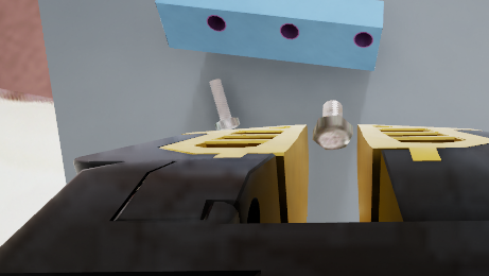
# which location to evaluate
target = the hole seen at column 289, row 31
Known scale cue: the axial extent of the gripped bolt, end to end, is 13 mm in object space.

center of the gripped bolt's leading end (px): (332, 107)
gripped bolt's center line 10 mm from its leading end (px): (332, 131)
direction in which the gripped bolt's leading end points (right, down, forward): [0.01, -0.70, 0.72]
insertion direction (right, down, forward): [0.11, -0.75, 0.65]
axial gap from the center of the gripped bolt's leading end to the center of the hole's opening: 39.2 mm
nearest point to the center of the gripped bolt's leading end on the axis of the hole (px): (268, 108)
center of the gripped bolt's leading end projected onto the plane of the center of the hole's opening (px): (343, 28)
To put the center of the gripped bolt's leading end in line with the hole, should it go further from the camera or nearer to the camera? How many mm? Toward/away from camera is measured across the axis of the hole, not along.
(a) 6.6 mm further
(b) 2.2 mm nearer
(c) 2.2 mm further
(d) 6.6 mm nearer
a
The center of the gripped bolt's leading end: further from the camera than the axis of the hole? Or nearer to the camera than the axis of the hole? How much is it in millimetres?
6.6 mm nearer
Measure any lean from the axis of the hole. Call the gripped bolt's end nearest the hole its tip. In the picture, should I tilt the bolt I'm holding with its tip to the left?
No
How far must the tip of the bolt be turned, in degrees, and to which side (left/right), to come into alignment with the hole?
4.6 degrees, right
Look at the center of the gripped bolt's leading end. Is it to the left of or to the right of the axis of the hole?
right
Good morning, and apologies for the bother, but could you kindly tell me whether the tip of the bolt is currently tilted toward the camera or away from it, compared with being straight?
Away
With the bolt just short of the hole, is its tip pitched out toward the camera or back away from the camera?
Back away from the camera
